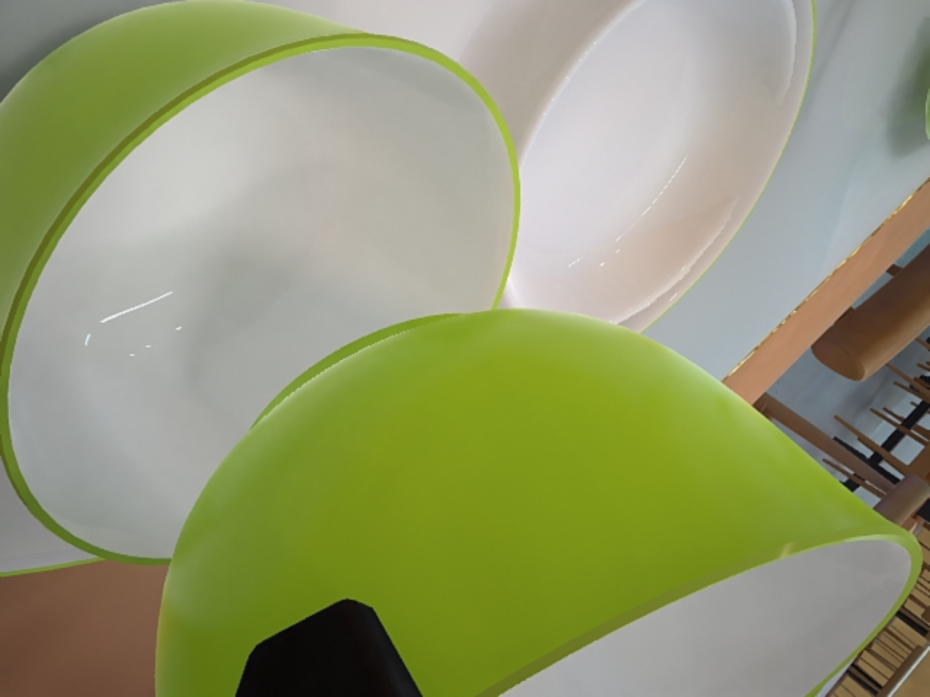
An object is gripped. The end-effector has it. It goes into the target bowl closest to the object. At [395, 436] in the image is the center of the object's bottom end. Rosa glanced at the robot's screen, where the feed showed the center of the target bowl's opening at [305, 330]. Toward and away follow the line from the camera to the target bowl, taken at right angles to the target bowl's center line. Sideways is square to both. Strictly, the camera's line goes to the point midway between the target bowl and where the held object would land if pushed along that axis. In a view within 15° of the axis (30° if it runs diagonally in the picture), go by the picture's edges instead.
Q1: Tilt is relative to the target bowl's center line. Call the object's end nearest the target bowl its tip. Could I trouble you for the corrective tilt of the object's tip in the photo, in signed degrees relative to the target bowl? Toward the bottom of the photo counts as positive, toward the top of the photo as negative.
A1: +16°

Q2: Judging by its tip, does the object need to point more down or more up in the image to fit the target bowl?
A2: down

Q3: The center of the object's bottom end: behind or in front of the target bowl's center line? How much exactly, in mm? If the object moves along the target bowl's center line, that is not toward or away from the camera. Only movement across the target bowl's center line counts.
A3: Behind, 6.1 mm

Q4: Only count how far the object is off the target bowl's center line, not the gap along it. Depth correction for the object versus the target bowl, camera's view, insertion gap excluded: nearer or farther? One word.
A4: nearer

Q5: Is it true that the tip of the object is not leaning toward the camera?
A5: Yes

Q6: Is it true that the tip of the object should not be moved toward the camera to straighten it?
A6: No
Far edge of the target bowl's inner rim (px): [412, 431]
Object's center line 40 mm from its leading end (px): [498, 626]
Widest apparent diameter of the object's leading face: 340 px
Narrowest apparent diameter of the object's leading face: 184 px
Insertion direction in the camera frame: [-0.66, -0.53, 0.52]
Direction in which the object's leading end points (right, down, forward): [-0.44, -0.69, 0.57]

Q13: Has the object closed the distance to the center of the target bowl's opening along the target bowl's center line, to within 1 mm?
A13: No
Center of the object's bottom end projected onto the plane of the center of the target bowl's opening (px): [308, 356]
